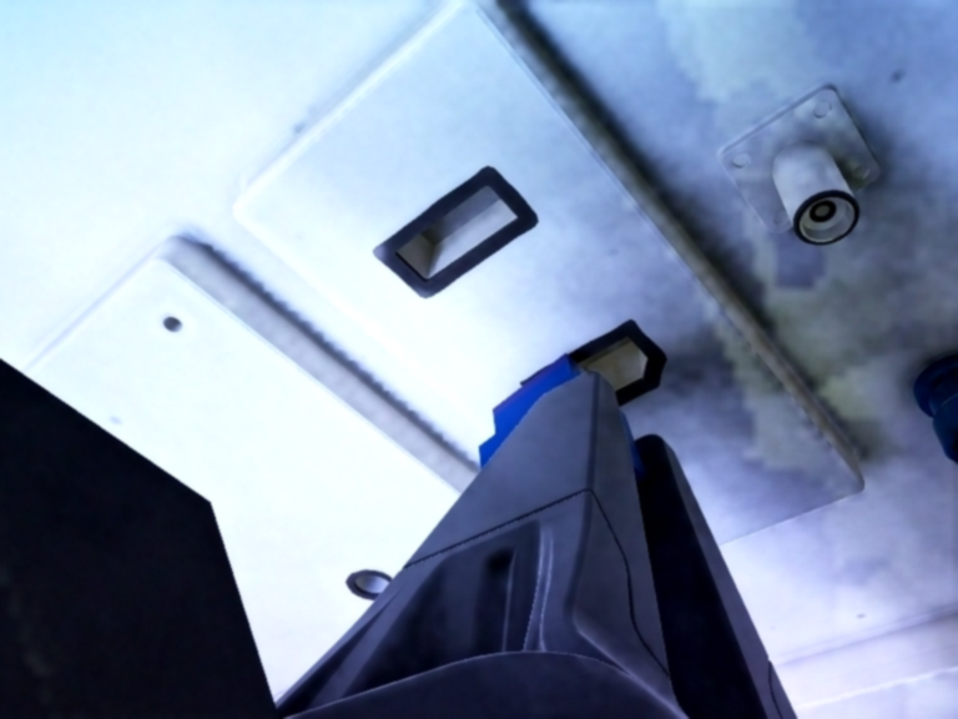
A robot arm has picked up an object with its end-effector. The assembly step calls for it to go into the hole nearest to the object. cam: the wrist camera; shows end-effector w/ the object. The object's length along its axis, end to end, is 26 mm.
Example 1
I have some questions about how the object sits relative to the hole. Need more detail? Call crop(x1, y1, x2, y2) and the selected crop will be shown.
crop(400, 200, 690, 490)
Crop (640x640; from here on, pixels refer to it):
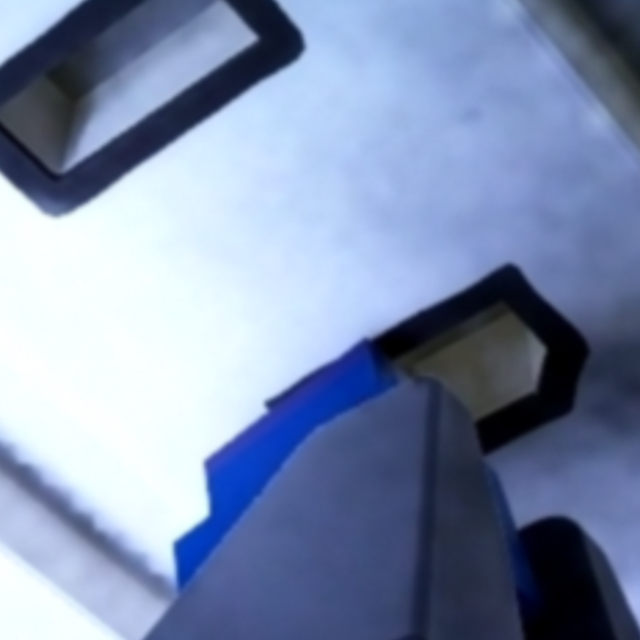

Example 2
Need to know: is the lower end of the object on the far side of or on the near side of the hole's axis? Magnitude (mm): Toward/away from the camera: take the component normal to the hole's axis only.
far side, 0.9 mm

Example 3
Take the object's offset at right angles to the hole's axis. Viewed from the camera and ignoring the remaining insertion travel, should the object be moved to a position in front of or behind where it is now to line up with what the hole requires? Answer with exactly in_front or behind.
in_front

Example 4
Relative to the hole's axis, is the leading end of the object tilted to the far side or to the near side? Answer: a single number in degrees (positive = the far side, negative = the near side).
8.2

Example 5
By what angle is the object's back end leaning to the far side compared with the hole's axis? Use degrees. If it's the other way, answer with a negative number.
-8.2

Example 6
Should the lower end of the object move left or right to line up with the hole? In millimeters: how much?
right, 9.7 mm

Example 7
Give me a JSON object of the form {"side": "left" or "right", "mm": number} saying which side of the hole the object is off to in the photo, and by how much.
{"side": "left", "mm": 9.7}

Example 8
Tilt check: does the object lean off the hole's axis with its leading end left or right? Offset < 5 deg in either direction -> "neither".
left

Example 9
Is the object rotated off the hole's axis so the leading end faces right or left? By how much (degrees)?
left, 8.6 deg

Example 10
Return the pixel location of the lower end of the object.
[316, 430]

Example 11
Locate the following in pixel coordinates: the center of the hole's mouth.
[439, 393]

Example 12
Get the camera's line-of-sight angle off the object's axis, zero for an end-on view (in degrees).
35.9 deg

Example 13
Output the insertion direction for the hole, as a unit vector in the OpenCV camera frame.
[0.08, -0.66, 0.75]

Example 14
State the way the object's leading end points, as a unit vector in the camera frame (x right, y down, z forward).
[-0.06, -0.54, 0.84]

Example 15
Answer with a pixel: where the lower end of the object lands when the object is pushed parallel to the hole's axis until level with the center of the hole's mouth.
[316, 402]
